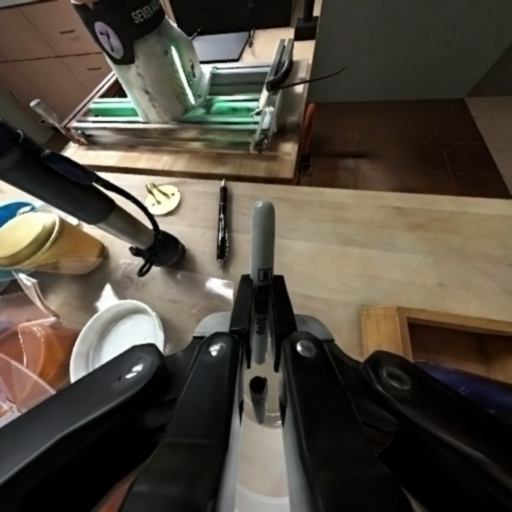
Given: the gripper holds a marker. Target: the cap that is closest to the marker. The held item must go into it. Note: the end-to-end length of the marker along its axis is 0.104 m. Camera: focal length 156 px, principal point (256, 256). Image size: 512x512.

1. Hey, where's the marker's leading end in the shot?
(259, 364)

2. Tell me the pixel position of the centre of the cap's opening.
(257, 384)

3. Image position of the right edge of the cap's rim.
(264, 383)

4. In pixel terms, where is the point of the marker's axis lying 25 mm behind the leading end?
(260, 337)

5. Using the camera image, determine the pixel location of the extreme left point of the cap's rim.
(250, 385)

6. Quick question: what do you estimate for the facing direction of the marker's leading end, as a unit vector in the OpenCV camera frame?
[-0.01, 0.92, 0.38]

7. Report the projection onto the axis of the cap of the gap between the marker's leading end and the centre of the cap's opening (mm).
27

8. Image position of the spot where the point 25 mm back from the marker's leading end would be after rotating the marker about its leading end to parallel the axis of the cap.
(257, 338)

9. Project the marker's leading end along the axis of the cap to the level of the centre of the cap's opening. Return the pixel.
(261, 387)

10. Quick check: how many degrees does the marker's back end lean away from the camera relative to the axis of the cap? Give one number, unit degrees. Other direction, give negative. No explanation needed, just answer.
0

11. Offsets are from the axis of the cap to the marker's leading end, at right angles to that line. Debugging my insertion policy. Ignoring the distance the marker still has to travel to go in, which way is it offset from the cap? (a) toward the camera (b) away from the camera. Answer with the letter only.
a

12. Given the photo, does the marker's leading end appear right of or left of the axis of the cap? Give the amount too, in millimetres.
3 mm right

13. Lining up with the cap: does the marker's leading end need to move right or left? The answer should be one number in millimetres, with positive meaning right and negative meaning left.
-3

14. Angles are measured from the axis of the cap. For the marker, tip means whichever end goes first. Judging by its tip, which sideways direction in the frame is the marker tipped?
Left

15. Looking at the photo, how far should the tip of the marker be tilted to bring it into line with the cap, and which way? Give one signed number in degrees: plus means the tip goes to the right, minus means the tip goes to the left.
4°
